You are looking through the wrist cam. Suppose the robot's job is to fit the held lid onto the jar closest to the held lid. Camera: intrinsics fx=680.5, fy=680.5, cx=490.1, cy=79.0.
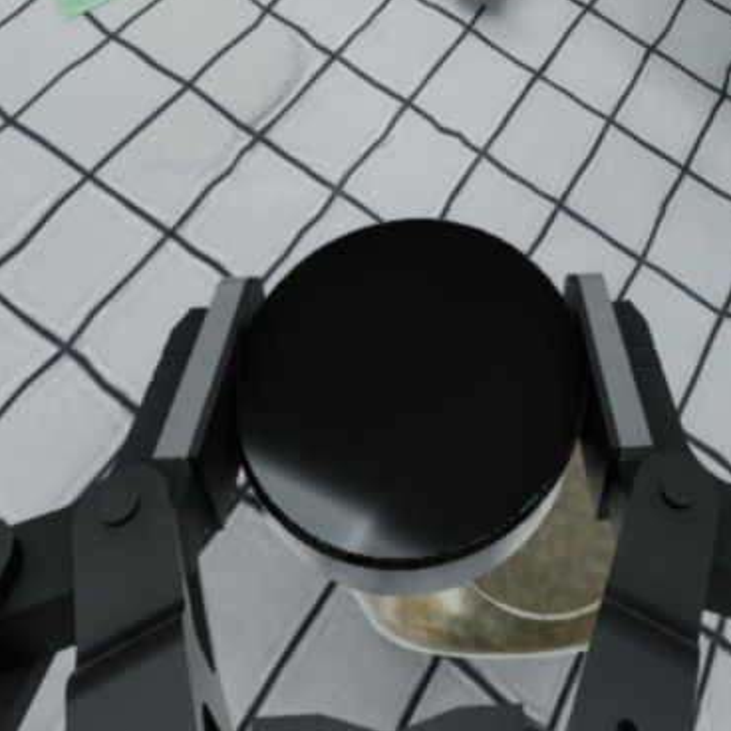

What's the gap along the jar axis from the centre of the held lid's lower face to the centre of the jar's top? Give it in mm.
Hard to tell from nearly end-on: probably 15 to 33 mm. A look from the side would help.
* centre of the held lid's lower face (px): (415, 400)
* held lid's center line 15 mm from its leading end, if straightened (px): (421, 394)
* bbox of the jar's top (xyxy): [429, 345, 660, 619]
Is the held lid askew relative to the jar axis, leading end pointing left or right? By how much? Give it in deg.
right, 6°
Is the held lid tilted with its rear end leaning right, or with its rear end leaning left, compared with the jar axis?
left
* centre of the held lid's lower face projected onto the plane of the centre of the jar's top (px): (408, 406)
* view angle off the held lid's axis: 23°
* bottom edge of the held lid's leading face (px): (402, 597)
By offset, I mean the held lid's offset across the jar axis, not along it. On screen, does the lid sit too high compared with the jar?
Yes
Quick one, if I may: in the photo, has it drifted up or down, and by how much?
Up, 12.5 mm
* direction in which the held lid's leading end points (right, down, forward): [-0.05, 0.74, 0.67]
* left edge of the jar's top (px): (429, 471)
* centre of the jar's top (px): (548, 471)
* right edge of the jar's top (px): (661, 471)
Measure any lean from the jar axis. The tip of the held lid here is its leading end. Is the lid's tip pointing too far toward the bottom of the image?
Yes
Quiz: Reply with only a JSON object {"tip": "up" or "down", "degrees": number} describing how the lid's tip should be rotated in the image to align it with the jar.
{"tip": "up", "degrees": 19}
